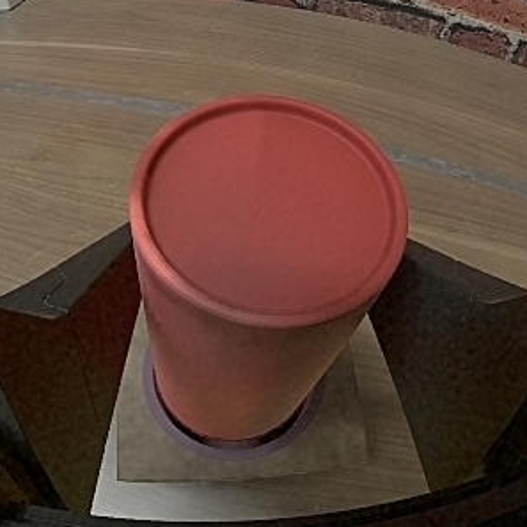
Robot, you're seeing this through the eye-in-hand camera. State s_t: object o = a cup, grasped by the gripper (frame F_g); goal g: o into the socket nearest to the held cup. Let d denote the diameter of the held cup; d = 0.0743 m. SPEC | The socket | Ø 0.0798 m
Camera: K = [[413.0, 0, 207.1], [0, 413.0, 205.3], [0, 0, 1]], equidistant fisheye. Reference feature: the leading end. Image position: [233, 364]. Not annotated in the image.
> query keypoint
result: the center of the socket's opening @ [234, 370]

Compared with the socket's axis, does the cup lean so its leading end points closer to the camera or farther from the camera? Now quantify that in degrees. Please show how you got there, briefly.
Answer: Leading end at [233, 364]
50 mm back along its center line: [240, 334]
If it were straight, that would be at [234, 325]
The difference has a component of 8.6 px closer to the camera
At about 2.54 px/mm, that's 8.6 / 2.54 = 3.4 mm
Its rear end leans asin(3.4 / 50) = 4° that way, so its leading end points farther from the camera
Answer: farther, 4°

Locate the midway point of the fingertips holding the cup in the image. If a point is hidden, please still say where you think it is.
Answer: [245, 239]

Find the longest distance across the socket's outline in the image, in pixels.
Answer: 162 px

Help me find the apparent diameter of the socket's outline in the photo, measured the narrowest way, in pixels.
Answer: 151 px

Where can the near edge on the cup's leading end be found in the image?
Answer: [229, 442]

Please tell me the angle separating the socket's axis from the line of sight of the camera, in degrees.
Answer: 16°

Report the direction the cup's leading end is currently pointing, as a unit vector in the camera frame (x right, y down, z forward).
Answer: [0.00, 0.57, 0.82]

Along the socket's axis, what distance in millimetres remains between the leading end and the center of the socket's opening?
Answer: Can't tell exactly at this size: probably 1 to 23 mm. A closer look would help.

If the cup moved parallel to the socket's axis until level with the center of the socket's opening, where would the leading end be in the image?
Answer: [233, 369]
